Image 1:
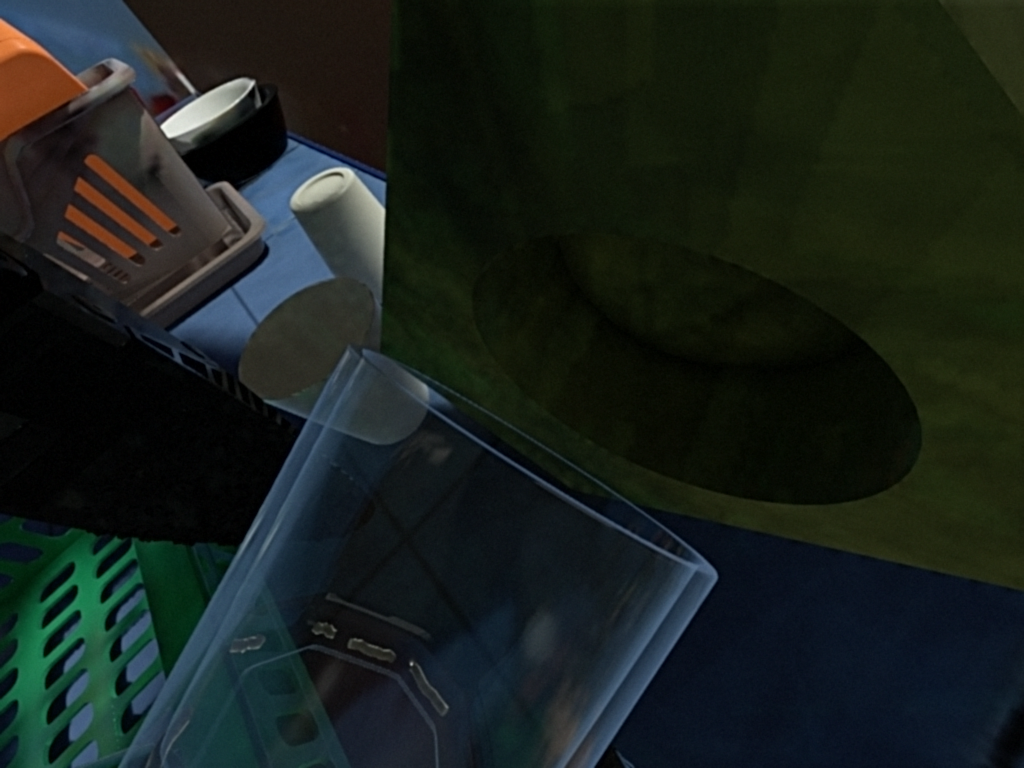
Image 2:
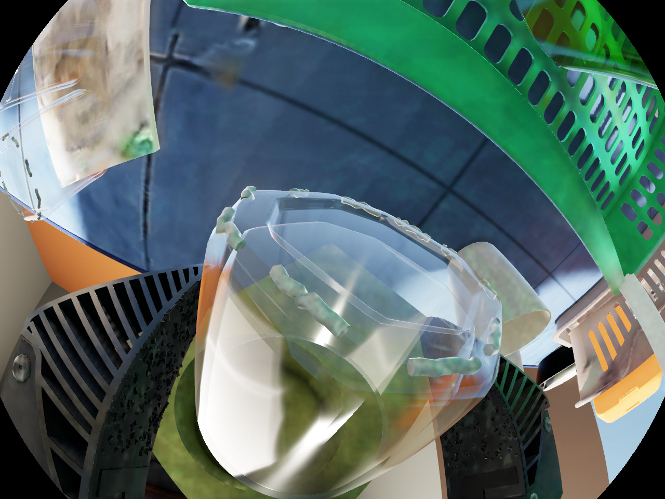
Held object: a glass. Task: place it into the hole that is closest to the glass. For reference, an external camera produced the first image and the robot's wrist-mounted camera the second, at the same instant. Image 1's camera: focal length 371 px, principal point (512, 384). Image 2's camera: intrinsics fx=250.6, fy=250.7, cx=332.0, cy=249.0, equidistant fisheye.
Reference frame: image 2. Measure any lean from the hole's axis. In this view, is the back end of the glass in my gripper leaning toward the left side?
No
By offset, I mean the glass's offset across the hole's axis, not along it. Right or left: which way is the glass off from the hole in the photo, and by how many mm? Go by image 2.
Right, 14.6 mm
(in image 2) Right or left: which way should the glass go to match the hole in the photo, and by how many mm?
Left, 14.6 mm
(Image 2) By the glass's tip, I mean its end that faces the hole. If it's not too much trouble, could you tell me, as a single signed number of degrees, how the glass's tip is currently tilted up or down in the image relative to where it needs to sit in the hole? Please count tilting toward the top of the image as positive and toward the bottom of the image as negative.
-14°
